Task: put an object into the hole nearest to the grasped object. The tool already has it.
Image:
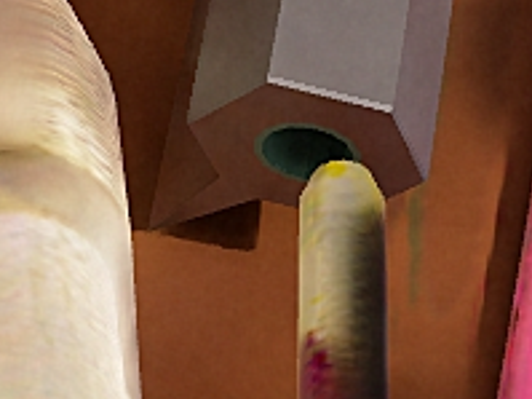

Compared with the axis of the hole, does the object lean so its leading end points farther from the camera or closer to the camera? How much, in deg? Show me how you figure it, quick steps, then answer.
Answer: If it were straight, the object would be seen about 58° from end-on
It's seen about 49° from end-on
Its tail end leans 58 - 49 = 9° closer to the camera, so its leading end points farther from the camera
Answer: Farther, 9°
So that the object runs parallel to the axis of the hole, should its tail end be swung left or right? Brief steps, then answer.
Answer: Leading end at (342, 180)
10 mm back along its center line: (342, 260)
If it were straight, that would be at (327, 268)
The difference has a component of 12.9 px right
At about 10.53 px/mm, that's 12.9 / 10.53 = 1.2 mm
Its tail end leans asin(1.2 / 10) = 7° that way, so its leading end points left
Answer: Left
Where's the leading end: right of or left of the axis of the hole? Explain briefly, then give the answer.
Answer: Leading end at (342, 180), hole at (307, 153)
Gap along the axis ≈ 8.0 mm
Pushed straight in, it lands at (352, 113)
Its miss has a component of 38.2 px right
Scale that way ≈ 9.99 px/mm
Offset = 38.2 / 9.99 = 3.8 mm
Answer: Right
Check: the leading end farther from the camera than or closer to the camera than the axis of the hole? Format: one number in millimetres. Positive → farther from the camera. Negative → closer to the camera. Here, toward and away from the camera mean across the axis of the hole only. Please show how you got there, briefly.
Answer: Leading end at (342, 180), hole at (307, 153)
Gap along the axis ≈ 8.0 mm
Pushed straight in, it lands at (352, 113)
Its miss has a component of 47.5 px closer to the camera
Scale that way ≈ 5.51 px/mm
Offset = 47.5 / 5.51 = 8.6 mm
Answer: -8.6
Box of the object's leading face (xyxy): [306, 156, 377, 204]
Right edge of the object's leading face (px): (378, 183)
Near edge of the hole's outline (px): (311, 127)
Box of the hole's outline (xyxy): [261, 127, 353, 179]
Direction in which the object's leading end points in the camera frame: [-0.04, -0.80, 0.60]
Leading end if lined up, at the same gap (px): (296, 219)
